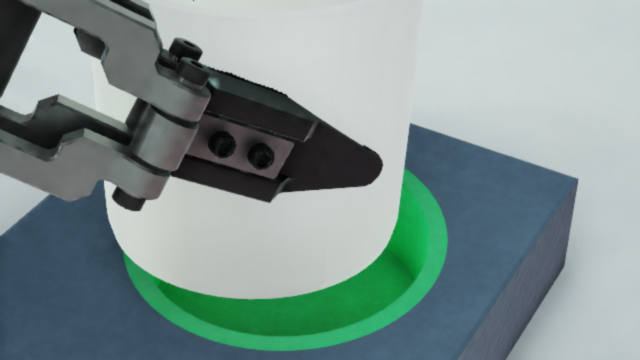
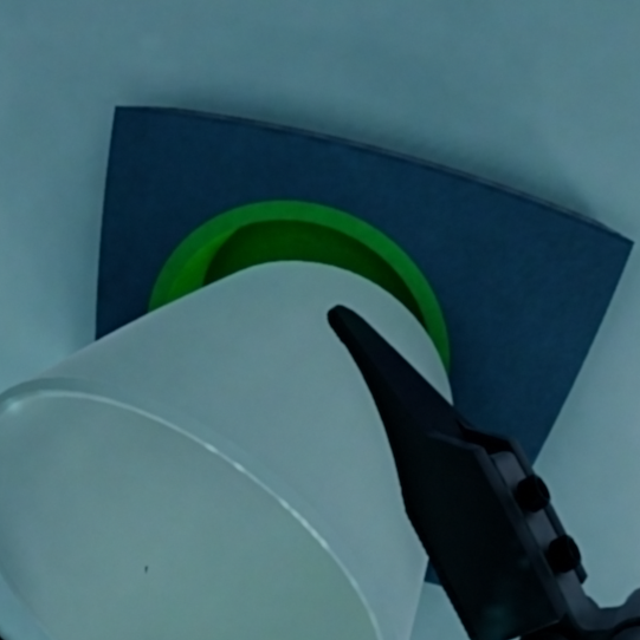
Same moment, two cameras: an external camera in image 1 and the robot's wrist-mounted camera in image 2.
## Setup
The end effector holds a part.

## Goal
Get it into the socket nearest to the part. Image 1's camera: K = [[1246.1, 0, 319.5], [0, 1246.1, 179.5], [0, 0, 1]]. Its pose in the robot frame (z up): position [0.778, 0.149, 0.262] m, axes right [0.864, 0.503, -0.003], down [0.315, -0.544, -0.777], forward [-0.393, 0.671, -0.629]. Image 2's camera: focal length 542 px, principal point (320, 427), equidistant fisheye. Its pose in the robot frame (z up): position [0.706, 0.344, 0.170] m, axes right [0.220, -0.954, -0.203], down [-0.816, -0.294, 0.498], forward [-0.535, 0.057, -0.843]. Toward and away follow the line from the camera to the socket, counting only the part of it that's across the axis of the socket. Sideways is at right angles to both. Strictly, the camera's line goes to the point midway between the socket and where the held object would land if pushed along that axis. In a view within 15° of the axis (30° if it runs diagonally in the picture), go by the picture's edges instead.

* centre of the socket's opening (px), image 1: (285, 232)
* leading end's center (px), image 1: (253, 215)
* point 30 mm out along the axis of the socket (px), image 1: (283, 145)
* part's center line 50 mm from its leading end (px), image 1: (255, 45)
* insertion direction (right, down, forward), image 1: [0.00, 0.78, 0.63]
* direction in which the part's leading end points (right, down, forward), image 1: [-0.04, 0.84, 0.54]
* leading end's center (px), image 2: (309, 400)
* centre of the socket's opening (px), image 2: (288, 360)
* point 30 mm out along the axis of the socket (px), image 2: (255, 410)
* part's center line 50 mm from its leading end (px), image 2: (221, 514)
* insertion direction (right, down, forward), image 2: [0.20, -0.50, 0.84]
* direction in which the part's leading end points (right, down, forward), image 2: [0.32, -0.48, 0.82]
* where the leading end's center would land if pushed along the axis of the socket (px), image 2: (318, 381)
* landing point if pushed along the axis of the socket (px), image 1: (255, 247)

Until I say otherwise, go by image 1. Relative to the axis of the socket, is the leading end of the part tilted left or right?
left

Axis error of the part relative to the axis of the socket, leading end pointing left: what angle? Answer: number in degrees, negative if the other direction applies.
2.7

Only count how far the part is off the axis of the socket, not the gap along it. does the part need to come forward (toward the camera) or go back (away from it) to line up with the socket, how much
back, 6.1 mm

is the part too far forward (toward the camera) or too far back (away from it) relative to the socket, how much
too far forward, 6.1 mm

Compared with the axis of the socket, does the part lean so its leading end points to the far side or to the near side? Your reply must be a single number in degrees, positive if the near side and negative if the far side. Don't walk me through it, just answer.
6.4
